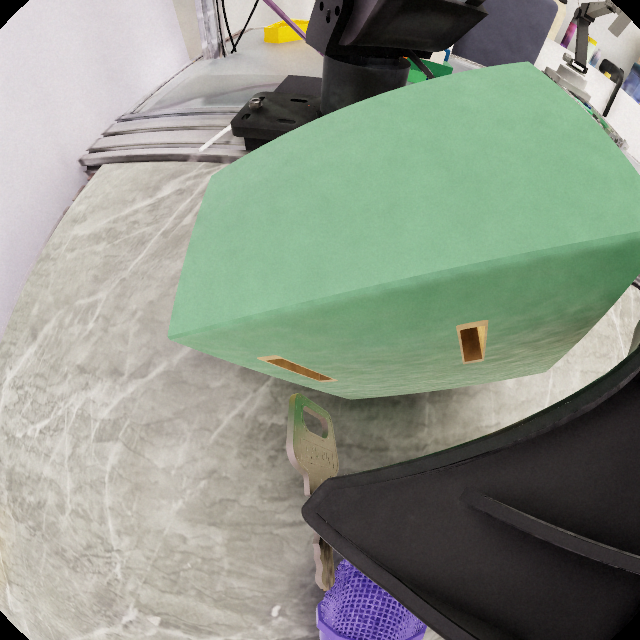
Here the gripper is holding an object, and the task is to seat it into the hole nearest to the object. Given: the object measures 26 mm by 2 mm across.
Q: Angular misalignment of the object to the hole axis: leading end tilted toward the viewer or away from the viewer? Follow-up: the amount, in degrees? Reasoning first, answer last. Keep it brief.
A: If it were straight, the object would be seen about 83° from end-on
It's seen about 67° from end-on
Its rear end leans 83 - 67 = 16° toward the viewer, so its leading end points away from the viewer
Final answer: 16 degrees away

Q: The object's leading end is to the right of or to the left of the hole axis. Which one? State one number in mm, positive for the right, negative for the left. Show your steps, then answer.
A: Leading end at (312, 403), hole at (303, 371)
Gap along the axis ≈ 9.5 mm
Pushed straight in, it lands at (312, 371)
Its miss has a component of 9.4 px to the right
Scale that way ≈ 3.43 px/mm
Offset = 9.4 / 3.43 = 2.7 mm
Final answer: 2.7

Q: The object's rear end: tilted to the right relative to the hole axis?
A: yes

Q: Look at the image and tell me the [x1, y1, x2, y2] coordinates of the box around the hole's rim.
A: [264, 358, 333, 380]

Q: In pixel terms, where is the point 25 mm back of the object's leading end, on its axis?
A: (318, 491)

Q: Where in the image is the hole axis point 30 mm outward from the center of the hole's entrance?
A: (301, 474)

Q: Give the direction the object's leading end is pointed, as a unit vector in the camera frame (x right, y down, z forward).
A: [-0.07, -0.77, 0.63]

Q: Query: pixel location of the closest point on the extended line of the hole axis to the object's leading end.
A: (302, 403)

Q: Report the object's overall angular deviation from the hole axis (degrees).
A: 17
